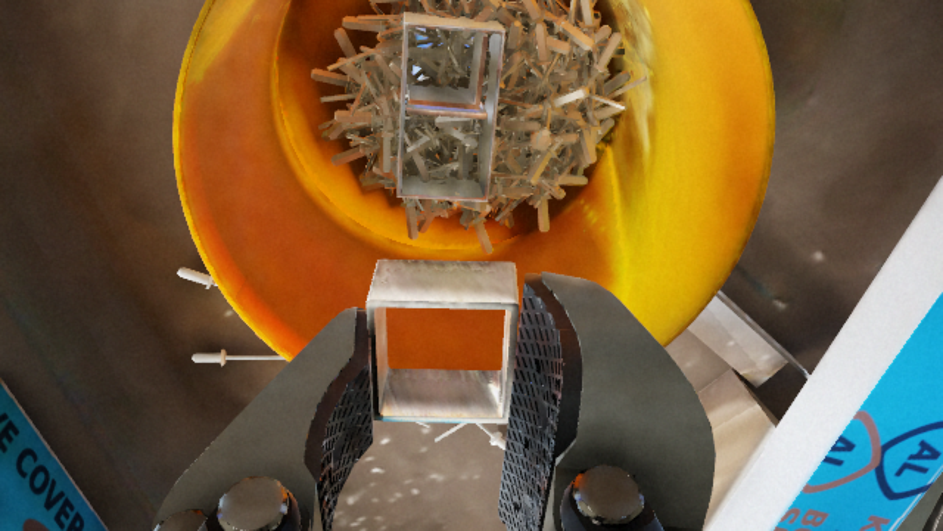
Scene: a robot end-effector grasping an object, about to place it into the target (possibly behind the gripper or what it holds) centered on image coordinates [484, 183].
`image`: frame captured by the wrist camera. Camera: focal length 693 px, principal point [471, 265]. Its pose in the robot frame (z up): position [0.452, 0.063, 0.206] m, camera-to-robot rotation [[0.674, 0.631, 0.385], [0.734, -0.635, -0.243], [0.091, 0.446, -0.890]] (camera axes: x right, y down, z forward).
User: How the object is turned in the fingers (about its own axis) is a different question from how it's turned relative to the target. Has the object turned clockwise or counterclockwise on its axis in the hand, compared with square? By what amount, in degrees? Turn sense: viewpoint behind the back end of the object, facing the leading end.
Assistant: Counterclockwise, 1 degree

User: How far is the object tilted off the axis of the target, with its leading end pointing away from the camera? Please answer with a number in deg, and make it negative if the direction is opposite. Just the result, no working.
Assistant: -2

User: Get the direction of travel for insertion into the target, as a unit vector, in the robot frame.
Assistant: [0.00, 0.00, -1.00]

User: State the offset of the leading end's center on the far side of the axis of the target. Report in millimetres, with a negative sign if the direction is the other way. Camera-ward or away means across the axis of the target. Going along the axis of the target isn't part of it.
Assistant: 19

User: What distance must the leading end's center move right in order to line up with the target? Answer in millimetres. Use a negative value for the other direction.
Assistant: 13

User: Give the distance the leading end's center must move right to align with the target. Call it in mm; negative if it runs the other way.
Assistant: 13

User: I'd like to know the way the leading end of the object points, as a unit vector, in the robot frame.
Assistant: [0.03, 0.11, -0.99]

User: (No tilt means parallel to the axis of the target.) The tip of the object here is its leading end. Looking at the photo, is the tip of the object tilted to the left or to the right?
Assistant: To the right.

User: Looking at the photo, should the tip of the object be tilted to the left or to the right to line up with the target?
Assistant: To the left.

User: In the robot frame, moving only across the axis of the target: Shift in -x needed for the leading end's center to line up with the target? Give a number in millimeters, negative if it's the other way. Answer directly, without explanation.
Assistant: 10
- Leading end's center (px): [445, 320]
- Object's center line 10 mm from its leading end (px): [443, 352]
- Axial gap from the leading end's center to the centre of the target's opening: 17 mm
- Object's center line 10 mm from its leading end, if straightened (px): [448, 349]
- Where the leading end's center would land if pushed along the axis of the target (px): [441, 280]
